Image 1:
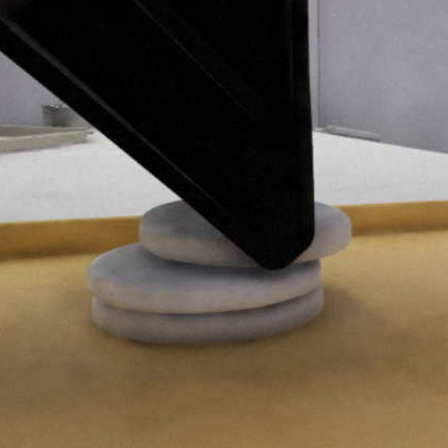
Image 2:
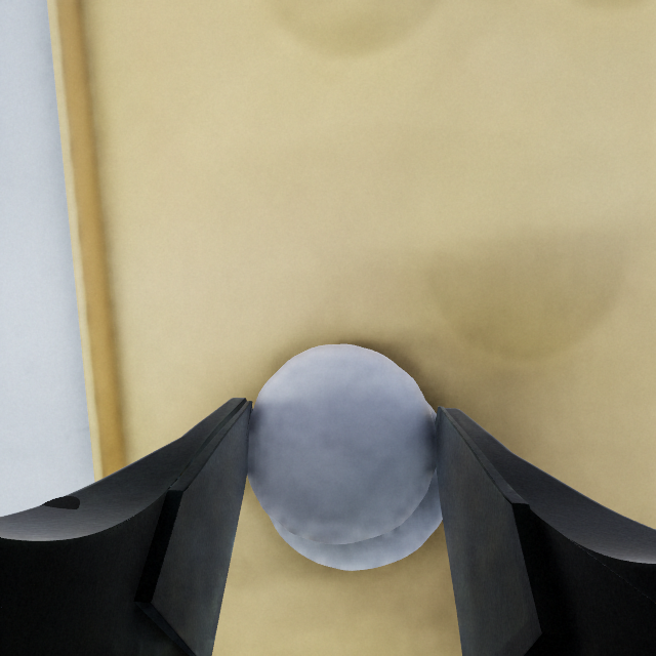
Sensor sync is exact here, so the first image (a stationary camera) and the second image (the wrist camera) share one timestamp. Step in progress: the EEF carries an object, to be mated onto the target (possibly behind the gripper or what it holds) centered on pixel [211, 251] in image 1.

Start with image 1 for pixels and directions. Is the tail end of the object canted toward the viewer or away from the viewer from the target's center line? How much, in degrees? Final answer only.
Toward, 1°

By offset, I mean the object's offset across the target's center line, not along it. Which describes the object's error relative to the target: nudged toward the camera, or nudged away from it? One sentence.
It's nudged away from the camera.

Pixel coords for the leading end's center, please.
x=248, y=240

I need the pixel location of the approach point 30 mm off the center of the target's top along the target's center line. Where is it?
x=208, y=133

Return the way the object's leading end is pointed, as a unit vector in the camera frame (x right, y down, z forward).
[-0.05, 0.98, 0.19]

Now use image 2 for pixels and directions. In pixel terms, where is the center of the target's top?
x=358, y=474

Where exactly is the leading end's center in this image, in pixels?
x=339, y=441

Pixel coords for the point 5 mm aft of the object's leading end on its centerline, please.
x=340, y=445

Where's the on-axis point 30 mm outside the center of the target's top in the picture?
x=363, y=516

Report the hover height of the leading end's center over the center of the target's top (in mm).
1.4 mm

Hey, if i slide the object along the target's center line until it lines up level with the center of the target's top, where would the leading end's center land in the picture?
x=339, y=439

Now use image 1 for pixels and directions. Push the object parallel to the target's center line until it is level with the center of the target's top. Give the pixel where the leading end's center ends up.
x=248, y=245

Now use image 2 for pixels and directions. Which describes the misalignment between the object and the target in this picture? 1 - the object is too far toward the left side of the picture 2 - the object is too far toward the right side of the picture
1

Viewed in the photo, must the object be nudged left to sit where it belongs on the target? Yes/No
No
